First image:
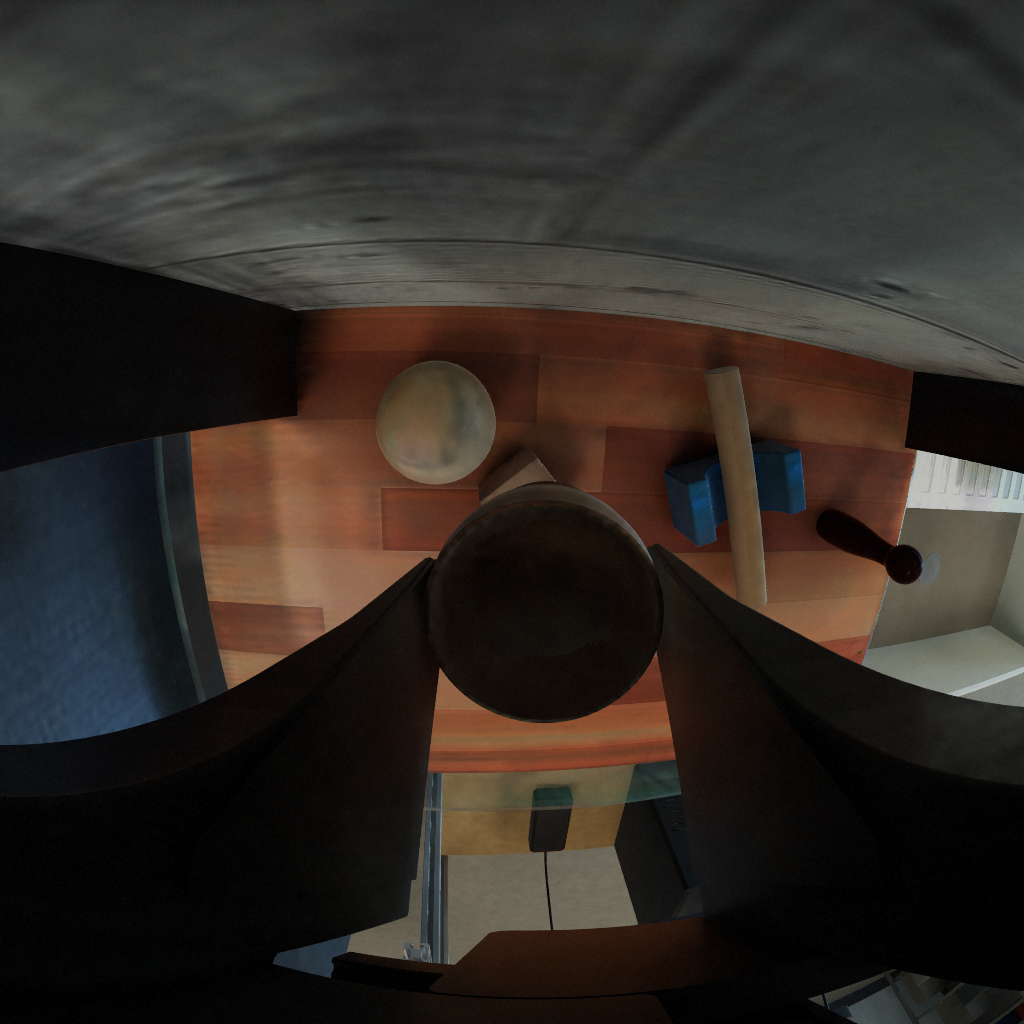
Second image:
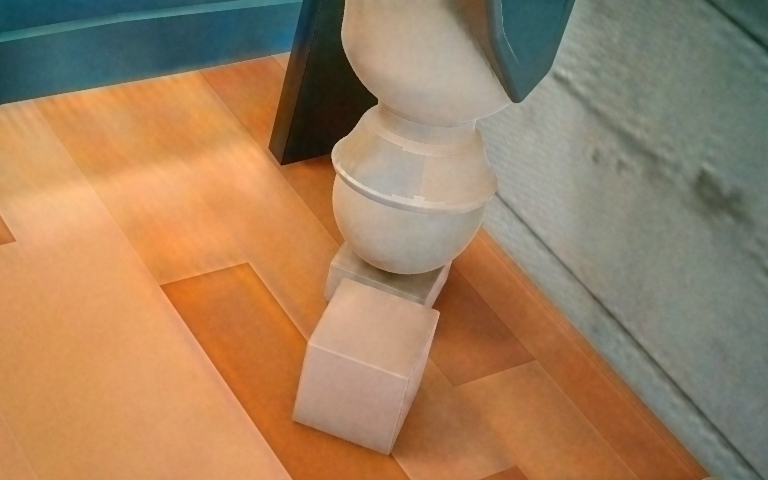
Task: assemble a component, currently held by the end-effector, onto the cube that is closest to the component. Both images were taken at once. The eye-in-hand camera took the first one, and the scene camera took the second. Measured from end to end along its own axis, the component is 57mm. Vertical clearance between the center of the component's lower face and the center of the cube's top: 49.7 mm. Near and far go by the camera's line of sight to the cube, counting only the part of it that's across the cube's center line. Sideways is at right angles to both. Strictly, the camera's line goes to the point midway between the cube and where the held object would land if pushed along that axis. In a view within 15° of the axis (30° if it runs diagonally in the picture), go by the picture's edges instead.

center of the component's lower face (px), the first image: x=546, y=549
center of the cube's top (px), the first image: x=530, y=508
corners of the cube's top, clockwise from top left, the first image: x=478, y=501, x=537, y=457, x=580, y=515, x=523, y=557
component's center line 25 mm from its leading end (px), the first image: x=545, y=573
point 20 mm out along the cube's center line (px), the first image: x=537, y=524
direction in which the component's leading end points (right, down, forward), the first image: [0.07, -0.17, 0.98]
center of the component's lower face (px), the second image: x=413, y=175
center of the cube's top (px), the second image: x=375, y=326
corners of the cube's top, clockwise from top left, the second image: x=344, y=275, x=441, y=311, x=408, y=380, x=305, y=341
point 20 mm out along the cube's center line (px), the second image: x=388, y=270
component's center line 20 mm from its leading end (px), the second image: x=428, y=102
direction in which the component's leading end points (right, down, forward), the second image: [-0.18, 0.86, 0.47]
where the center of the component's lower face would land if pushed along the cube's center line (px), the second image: x=377, y=321
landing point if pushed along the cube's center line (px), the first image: x=527, y=505
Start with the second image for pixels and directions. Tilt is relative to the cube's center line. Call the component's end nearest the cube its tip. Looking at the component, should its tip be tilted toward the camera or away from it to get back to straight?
away
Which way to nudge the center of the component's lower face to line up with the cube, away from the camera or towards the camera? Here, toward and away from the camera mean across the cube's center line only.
towards
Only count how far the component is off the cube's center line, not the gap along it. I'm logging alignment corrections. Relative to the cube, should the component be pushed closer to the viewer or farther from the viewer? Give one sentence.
It should be pushed closer to the viewer.
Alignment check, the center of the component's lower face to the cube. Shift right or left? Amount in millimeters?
0.3 mm left
